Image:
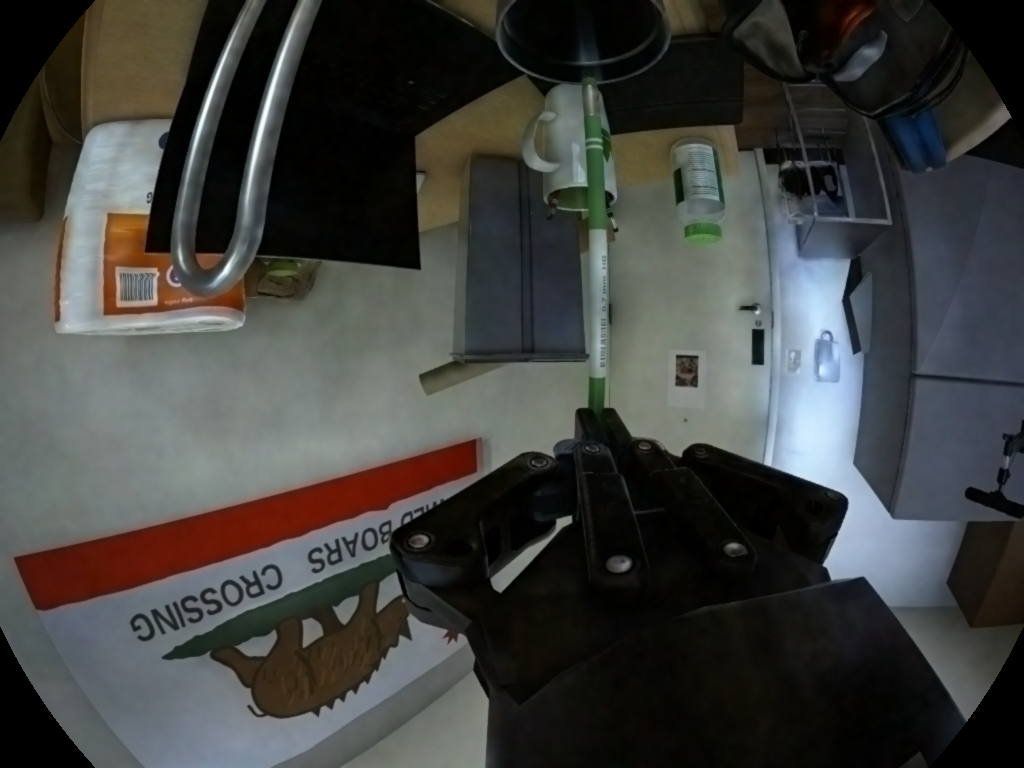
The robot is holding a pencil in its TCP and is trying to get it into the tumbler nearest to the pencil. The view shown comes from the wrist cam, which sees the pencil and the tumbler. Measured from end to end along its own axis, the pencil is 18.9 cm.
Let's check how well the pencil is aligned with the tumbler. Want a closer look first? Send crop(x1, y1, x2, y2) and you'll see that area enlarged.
crop(420, 0, 710, 290)
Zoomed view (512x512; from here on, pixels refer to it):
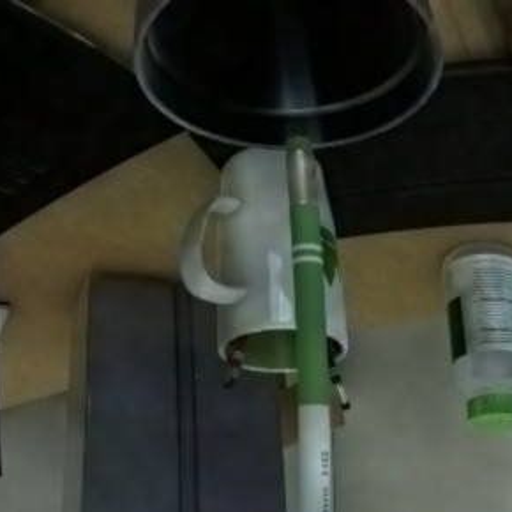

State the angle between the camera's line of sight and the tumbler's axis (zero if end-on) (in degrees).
46°

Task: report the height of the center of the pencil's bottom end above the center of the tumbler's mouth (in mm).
28.0 mm

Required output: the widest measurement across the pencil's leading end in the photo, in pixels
26 px

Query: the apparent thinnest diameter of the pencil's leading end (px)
11 px

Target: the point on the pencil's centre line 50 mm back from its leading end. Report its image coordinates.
(311, 329)

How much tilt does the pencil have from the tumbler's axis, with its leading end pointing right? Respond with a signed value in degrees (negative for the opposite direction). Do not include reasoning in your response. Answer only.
1

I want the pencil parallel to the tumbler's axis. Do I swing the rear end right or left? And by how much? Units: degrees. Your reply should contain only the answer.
right, 1°

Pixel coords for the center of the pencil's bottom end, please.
(298, 139)

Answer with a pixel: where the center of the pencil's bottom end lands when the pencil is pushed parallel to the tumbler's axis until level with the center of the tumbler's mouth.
(289, 63)

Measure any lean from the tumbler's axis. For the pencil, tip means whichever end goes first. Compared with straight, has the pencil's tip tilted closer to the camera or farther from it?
Closer to the camera.

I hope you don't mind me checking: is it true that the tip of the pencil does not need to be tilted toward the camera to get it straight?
Yes

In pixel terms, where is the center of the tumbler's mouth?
(289, 67)

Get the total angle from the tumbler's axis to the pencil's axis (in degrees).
10°
